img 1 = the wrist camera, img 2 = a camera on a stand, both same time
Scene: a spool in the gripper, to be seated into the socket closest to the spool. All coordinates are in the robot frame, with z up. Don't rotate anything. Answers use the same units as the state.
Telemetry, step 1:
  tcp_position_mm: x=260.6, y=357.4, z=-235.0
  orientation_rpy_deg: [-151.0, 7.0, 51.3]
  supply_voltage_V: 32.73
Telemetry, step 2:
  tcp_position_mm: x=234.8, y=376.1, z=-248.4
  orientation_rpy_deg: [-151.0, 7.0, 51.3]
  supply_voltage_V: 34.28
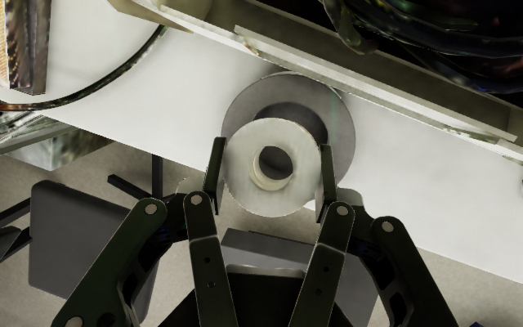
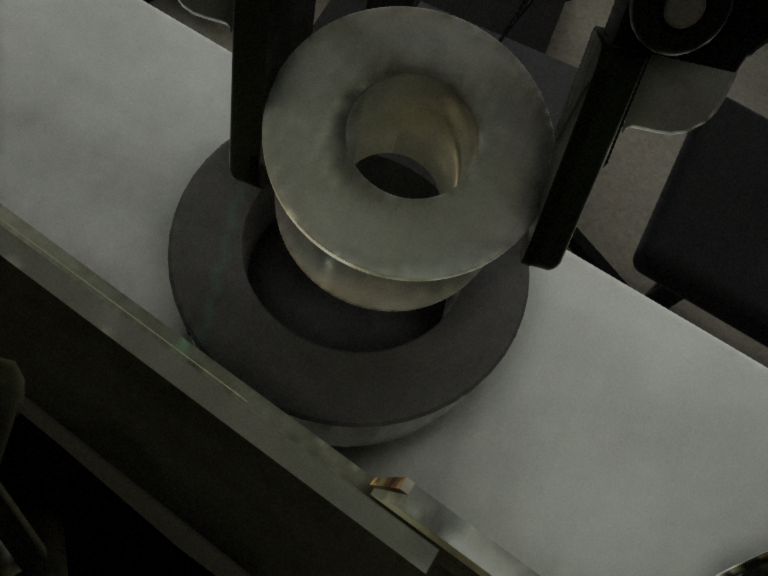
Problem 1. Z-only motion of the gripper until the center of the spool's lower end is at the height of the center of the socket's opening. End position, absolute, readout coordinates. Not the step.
x=234.8, y=376.1, z=-256.0
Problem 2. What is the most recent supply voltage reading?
34.28 V
